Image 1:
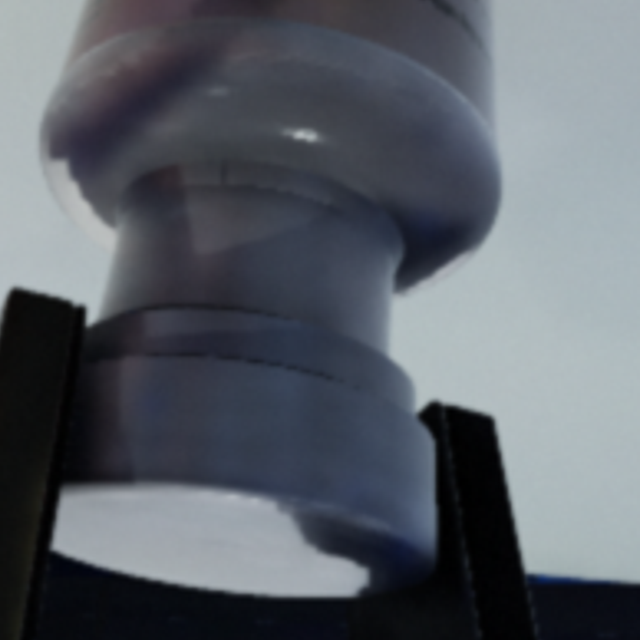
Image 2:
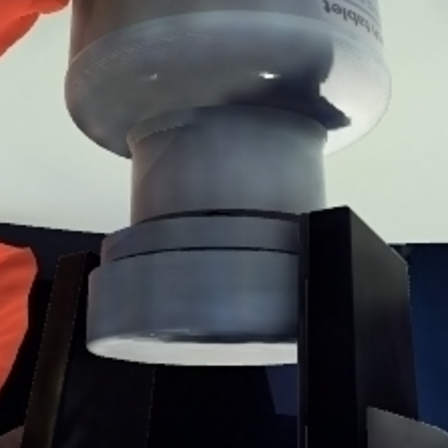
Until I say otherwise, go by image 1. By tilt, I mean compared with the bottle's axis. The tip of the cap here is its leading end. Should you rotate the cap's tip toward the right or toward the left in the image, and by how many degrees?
Toward the right, 2°
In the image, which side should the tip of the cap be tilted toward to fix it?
Right
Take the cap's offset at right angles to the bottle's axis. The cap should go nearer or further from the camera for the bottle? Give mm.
Further, 2.6 mm.
